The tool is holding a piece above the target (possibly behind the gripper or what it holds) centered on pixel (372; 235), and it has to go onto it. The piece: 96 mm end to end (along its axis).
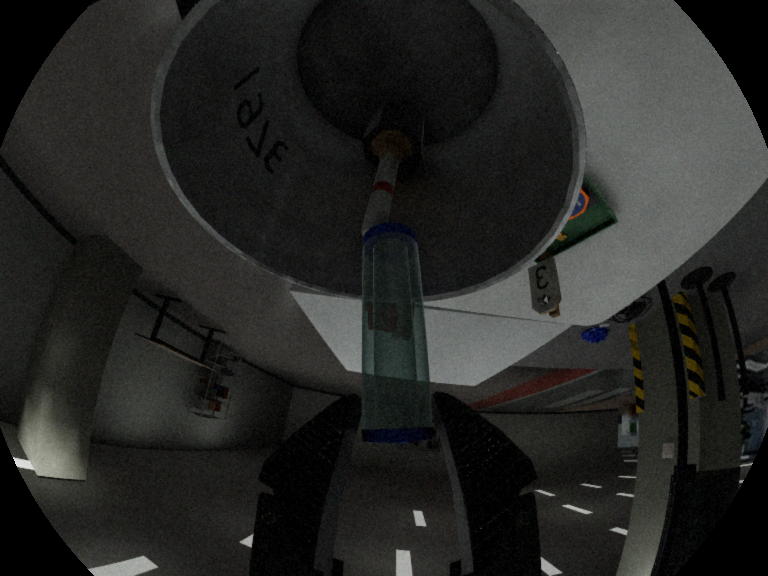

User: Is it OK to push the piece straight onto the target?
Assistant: No. Swing the piece's rear end 10 degrees to the left, pivoting on its leading end. Shift the piece 9.4 mm to the left and 3.2 mm further from the camera. Then push it straight on.

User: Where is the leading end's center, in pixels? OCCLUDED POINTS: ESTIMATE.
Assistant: (389, 239)

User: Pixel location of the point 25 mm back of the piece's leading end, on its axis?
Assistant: (391, 281)

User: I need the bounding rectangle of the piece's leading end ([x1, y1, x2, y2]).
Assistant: [362, 222, 416, 255]

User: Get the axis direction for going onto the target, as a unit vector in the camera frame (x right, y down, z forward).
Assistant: [0.15, -0.87, 0.46]

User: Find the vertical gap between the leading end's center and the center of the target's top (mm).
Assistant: 3.0 mm

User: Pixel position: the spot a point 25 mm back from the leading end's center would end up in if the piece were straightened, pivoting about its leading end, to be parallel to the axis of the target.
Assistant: (382, 281)
